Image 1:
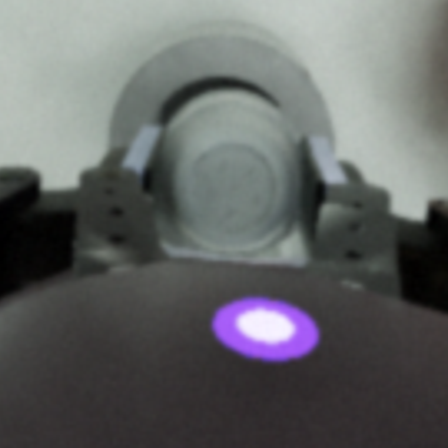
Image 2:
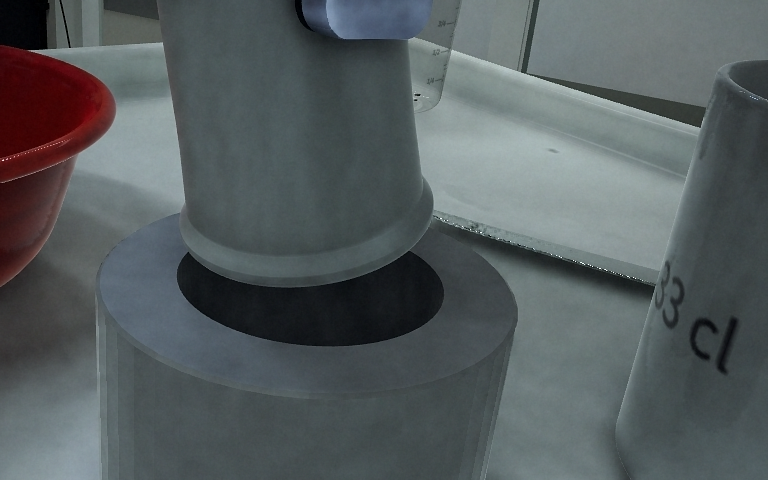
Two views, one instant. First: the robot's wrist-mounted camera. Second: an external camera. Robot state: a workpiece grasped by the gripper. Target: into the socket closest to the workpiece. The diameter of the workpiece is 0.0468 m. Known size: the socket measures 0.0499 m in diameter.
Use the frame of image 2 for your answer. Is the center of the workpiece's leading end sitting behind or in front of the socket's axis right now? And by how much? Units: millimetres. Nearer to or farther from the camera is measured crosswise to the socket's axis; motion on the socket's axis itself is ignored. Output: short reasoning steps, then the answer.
Image 2: leading end at (308, 215), socket at (312, 276)
Image 1: leading end at (229, 161), socket at (220, 149)
Let g be the gap along the axis, d the offset away from image 2's camera, and s the offset to the right in image 2
s ≈ -1.9 mm
In image 2 it looks 11.3 mm out along the axis: 0.89 g + 0.45 d = 11.3
In image 1 it looks 3.5 mm across the axis (right is positive): 0.76 d - 0.65 s = 3.5
Solving: g = 11.2 mm, d = 3.0 mm
So: 3.0 mm behind
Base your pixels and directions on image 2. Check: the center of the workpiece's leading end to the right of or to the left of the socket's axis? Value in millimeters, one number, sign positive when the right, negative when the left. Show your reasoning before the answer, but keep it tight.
Leading end at (308, 215), socket at (312, 276)
Gap along the axis ≈ 11.1 mm
Pushed straight in, it lands at (303, 268)
Its miss has a component of 9.9 px to the left
Scale that way ≈ 5.28 px/mm
Offset = 9.9 / 5.28 = 1.9 mm
So: -1.9
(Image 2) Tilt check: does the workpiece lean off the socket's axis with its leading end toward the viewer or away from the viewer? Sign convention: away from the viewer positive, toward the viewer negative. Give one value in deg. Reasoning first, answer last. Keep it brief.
If it were straight, the workpiece would be seen about 67° from end-on
It's seen about 59° from end-on
Its rear end leans 67 - 59 = 8° toward the viewer, so its leading end points away from the viewer
So: +8
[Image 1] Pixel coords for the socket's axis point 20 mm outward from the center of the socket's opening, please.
(218, 167)
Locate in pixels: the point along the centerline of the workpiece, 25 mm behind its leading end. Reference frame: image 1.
(230, 168)
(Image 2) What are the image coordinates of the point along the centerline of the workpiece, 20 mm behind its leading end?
(296, 116)
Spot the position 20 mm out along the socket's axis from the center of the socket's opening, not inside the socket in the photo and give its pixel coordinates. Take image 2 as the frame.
(321, 177)
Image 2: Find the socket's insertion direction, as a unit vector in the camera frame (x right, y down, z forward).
[-0.11, 0.91, 0.40]
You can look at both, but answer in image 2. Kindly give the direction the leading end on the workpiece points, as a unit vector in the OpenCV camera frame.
[0.05, 0.84, 0.55]
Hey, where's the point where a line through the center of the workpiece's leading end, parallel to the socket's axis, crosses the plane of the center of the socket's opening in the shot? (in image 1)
(230, 151)
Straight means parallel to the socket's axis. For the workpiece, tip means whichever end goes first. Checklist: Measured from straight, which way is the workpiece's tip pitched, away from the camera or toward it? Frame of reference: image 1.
The tip is pitched 13° away from the camera.
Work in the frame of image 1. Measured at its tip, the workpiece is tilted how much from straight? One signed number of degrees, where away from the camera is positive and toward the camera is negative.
+13°
